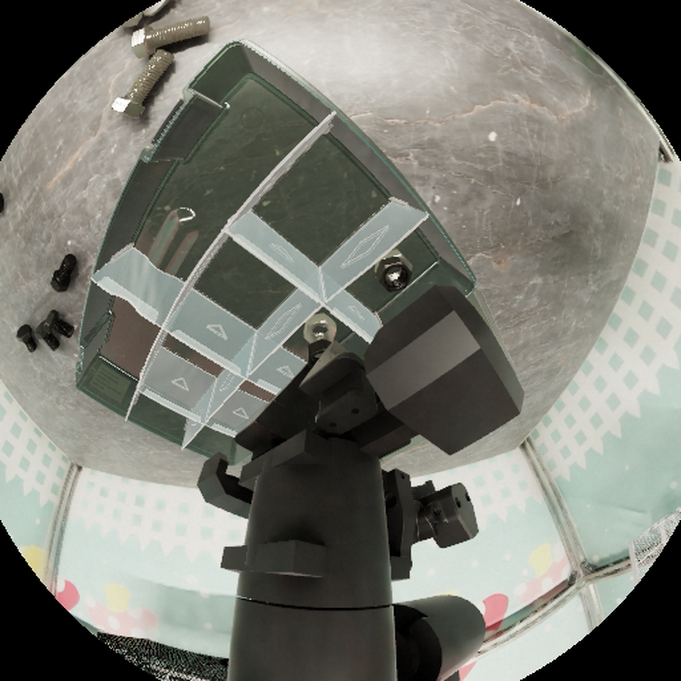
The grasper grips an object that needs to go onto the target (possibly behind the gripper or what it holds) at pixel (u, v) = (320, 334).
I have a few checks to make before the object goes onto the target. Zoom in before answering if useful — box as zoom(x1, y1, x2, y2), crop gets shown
zoom(240, 270, 380, 410)
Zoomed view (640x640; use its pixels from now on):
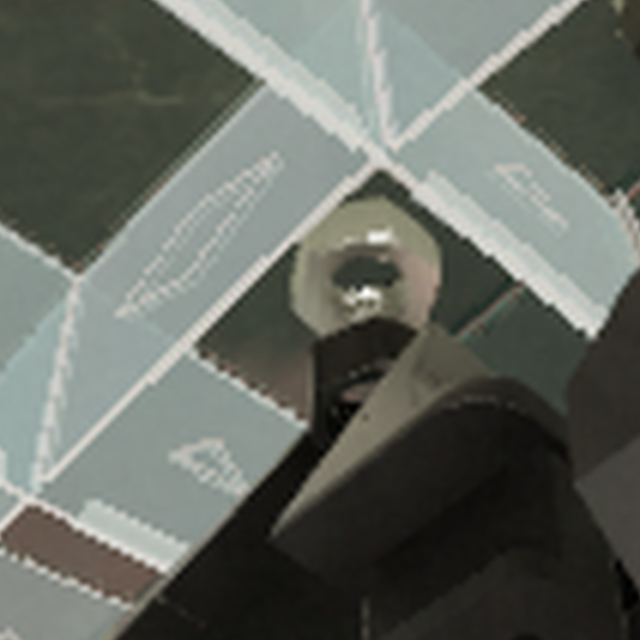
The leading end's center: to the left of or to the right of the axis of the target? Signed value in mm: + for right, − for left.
0
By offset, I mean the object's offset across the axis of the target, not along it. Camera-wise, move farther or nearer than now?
Nearer
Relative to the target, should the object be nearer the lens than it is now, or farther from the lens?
Nearer
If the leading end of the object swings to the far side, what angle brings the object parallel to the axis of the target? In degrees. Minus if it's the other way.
3
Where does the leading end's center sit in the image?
(372, 367)
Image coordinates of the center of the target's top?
(367, 296)
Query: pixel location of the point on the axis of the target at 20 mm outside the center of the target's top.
(376, 374)
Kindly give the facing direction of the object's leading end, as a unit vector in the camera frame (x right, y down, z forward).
[-0.14, -0.66, 0.74]
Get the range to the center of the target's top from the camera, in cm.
20.4 cm
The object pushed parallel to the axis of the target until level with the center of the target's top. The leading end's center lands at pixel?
(366, 307)
